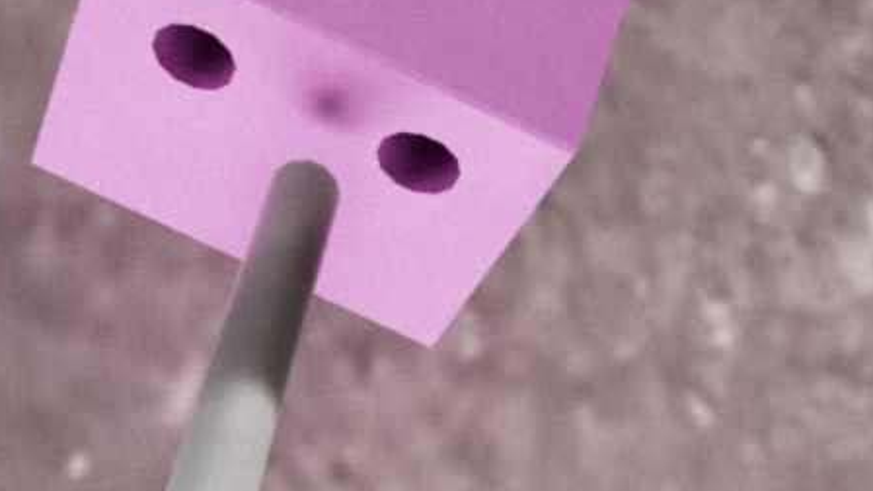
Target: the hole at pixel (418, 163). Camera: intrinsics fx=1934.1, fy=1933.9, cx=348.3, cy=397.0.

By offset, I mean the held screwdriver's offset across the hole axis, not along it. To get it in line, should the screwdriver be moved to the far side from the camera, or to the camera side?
To the far side from the camera, 1.6 mm.

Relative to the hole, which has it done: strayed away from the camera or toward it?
toward

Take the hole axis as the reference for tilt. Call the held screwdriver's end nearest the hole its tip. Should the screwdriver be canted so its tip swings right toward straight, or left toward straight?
Right

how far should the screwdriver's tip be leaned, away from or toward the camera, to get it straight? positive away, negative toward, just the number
-11°

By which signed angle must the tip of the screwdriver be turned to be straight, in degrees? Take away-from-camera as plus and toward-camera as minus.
-11°

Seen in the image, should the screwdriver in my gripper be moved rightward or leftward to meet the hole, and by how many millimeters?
Rightward, 7.1 mm
